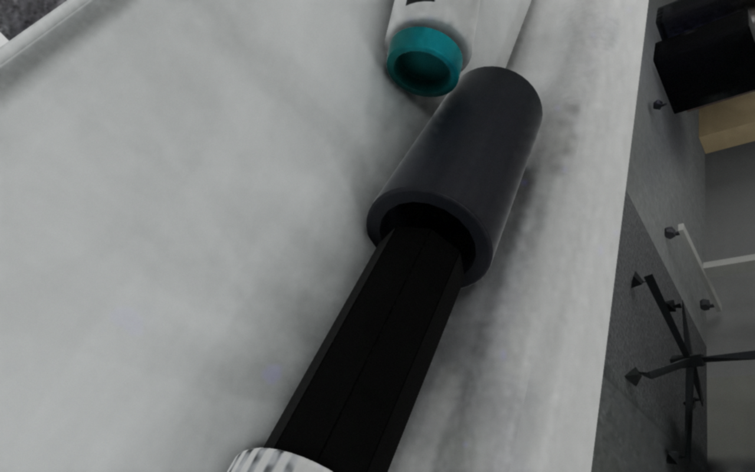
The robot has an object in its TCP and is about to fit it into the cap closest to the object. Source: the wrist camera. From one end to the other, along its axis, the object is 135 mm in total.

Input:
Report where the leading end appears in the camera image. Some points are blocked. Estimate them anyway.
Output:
(421,260)
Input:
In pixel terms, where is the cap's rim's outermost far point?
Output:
(412,271)
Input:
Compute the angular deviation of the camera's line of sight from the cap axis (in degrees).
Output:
46 degrees
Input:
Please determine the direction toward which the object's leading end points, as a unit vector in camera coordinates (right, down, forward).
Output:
[0.37, -0.63, 0.68]
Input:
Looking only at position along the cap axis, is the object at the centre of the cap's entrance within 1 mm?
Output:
No
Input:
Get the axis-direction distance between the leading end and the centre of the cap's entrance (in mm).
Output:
2.7 mm
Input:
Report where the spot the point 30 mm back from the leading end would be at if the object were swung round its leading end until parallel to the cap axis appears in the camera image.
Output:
(335,428)
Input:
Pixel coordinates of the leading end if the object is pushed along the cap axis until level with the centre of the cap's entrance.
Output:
(427,249)
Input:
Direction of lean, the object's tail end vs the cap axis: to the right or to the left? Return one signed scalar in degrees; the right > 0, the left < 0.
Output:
1
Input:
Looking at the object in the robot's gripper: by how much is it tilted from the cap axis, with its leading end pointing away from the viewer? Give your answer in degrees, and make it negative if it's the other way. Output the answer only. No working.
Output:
0
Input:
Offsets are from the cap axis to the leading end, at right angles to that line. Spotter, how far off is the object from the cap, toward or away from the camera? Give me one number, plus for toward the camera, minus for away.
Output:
-1.6 mm
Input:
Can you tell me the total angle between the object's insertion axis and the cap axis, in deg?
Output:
1 degree
